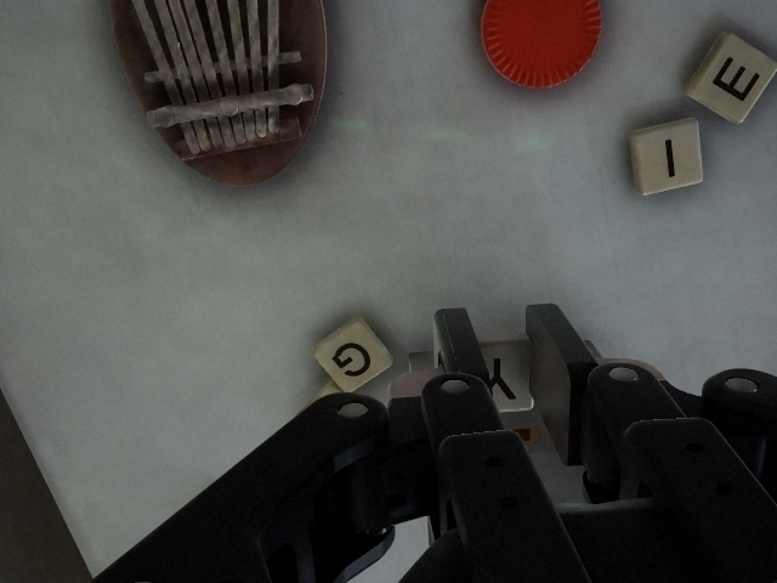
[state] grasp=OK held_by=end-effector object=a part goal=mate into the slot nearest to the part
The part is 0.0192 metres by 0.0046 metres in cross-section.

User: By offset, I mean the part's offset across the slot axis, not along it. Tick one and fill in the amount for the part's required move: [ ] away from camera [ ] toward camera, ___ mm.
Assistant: Away from camera, 2.7 mm

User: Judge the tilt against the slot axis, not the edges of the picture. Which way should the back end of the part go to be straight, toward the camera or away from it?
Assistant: Away from the camera, by 2°.

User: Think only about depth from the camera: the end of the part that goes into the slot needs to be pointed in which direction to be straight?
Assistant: Toward the camera

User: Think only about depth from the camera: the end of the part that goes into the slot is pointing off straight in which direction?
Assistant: Away from the camera
